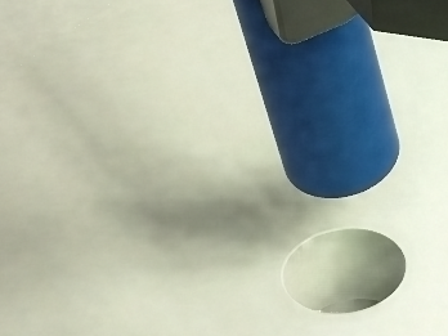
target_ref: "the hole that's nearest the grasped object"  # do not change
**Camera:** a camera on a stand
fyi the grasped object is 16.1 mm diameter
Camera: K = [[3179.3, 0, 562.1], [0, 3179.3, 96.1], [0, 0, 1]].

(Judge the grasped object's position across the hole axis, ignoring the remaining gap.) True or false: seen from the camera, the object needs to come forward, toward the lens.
True
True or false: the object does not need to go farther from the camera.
True
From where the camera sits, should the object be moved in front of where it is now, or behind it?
in front
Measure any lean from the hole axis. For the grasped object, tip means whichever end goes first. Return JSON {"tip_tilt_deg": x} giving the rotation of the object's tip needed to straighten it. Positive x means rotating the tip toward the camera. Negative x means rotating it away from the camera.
{"tip_tilt_deg": 6}
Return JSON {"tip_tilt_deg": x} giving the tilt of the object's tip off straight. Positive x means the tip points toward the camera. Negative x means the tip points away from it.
{"tip_tilt_deg": -6}
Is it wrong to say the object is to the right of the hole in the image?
No
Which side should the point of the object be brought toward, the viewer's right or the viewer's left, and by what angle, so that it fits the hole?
The viewer's left, 5°
